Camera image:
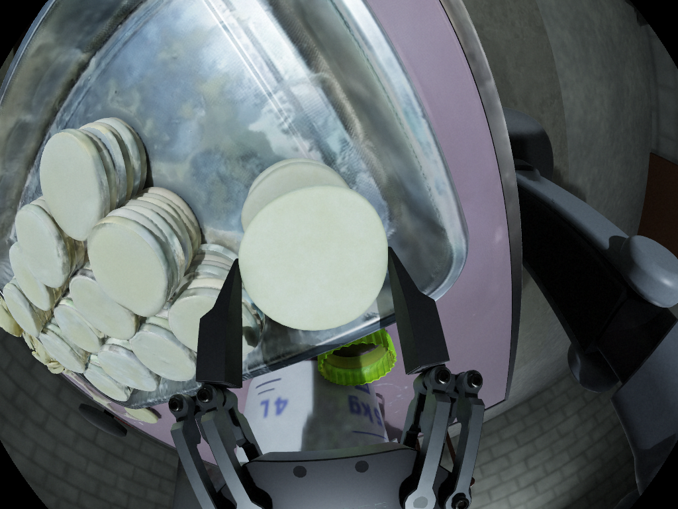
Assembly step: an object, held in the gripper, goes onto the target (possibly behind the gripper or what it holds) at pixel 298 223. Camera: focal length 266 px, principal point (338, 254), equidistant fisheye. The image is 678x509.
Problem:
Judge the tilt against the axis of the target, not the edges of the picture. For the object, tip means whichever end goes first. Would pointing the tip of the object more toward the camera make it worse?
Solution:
No
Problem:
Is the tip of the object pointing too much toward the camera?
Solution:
No
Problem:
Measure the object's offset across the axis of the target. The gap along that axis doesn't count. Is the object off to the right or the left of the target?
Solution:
It's off to the right.
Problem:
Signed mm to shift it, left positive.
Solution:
9.9 mm
